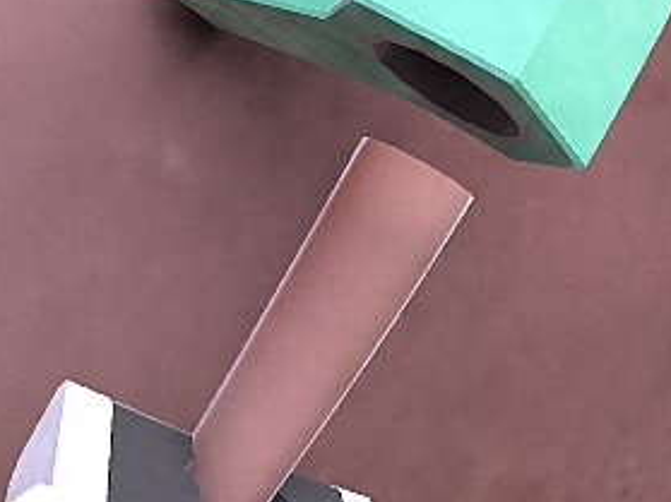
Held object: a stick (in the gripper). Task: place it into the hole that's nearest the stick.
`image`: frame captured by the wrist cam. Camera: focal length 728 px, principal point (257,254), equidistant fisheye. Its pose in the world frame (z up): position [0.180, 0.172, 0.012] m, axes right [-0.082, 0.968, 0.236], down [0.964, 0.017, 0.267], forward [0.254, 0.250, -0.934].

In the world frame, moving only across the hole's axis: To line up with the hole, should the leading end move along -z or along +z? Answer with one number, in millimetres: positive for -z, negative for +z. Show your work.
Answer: Move right ≈ -1.8 mm, along [0.43, 0.79, 0.44]
Move to the far side ≈ 3.0 mm, along [0.21, 0.39, -0.90]
z: -1.8 × 0.44 + 3.0 × -0.9 = -3.5 mm
Answer: 3.5

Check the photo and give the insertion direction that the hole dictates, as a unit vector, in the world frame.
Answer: [-0.88, 0.48, 0.00]

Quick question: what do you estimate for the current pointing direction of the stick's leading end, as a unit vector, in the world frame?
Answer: [-0.90, 0.43, -0.02]

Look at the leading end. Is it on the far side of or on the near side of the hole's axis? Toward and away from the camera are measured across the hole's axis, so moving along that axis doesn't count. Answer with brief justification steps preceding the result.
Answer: Leading end at (418,167), hole at (445,90)
Gap along the axis ≈ 8.5 mm
Pushed straight in, it lands at (464,94)
Its miss has a component of 7.0 px to the near side
Scale that way ≈ 2.29 px/mm
Offset = 7.0 / 2.29 = 3.1 mm
Answer: Near side

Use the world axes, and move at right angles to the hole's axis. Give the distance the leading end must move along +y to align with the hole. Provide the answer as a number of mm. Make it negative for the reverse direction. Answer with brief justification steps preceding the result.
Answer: Move right ≈ -1.8 mm, along [0.43, 0.79, 0.44]
Move to the far side ≈ 3.0 mm, along [0.21, 0.39, -0.90]
y: -1.8 × 0.79 + 3.0 × 0.39 = -0.3 mm
Answer: -0.3
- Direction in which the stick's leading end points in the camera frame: [0.48, -0.87, -0.11]
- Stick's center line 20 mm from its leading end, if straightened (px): (304,342)
